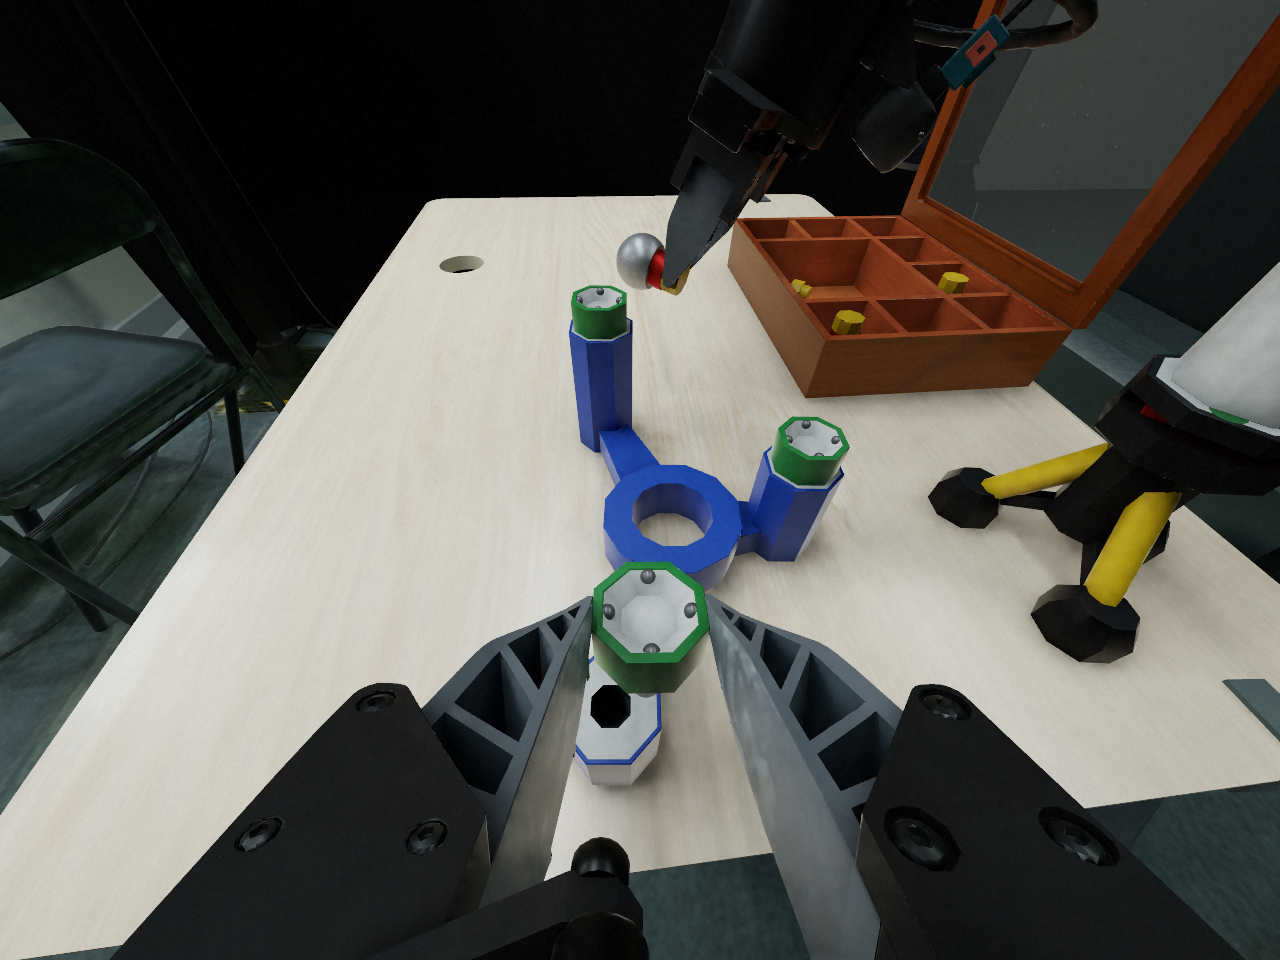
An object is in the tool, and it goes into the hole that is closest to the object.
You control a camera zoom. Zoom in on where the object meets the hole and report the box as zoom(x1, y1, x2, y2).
zoom(530, 600, 710, 780)
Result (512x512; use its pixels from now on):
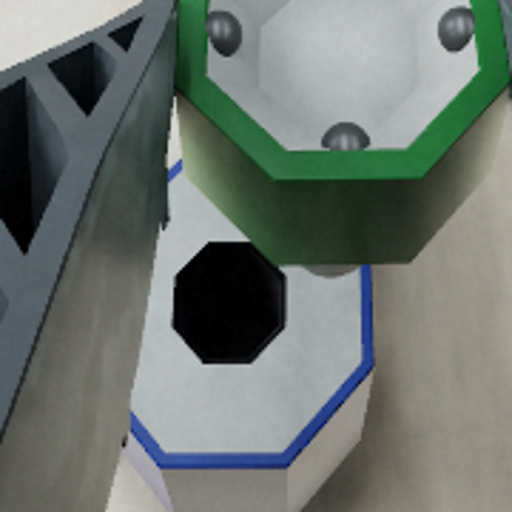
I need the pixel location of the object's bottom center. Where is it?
(330, 235)
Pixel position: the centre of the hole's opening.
(229, 301)
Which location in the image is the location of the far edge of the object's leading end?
(328, 191)
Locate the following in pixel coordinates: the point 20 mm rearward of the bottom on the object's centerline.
(334, 152)
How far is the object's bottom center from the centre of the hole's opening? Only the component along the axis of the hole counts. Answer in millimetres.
19.5 mm
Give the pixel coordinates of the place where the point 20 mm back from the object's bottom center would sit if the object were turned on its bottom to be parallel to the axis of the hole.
(335, 170)
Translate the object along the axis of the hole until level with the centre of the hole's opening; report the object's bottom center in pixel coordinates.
(325, 288)
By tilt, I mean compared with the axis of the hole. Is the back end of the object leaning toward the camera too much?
No
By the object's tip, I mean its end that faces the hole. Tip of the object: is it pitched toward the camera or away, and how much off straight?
Toward, 5.4°
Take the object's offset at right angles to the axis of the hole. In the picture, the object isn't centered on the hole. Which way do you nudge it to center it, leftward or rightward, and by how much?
Leftward, 12.2 mm
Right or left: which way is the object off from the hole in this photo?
It's off to the right.
